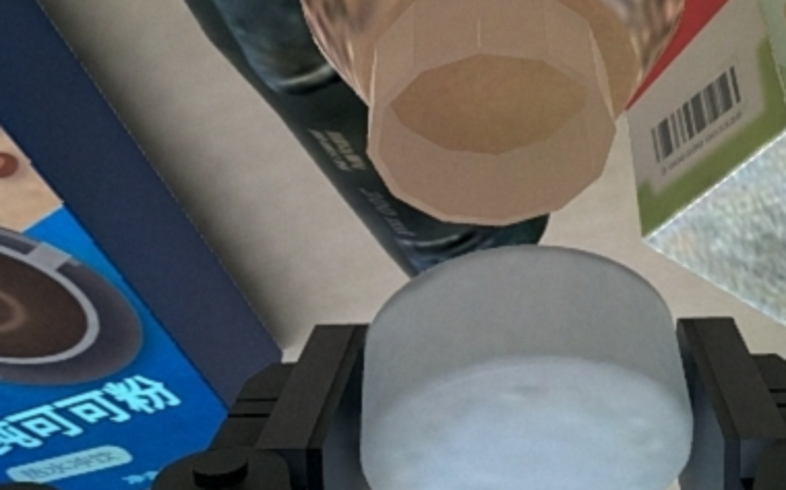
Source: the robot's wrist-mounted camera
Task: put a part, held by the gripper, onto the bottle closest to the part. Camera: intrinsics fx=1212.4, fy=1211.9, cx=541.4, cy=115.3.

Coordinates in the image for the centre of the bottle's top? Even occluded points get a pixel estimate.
[492, 142]
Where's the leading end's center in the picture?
[519, 345]
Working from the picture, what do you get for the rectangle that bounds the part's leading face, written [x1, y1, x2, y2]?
[365, 242, 673, 433]
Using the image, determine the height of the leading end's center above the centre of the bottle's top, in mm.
24.3
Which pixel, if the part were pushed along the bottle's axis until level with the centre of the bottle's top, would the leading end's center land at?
[511, 206]
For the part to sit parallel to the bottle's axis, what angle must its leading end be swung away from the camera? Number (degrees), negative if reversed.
0.4
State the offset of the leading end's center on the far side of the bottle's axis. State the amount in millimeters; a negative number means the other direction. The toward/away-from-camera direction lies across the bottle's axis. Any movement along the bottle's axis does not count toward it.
12.5
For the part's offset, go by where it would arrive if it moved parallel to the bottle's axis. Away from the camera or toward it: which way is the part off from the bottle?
away
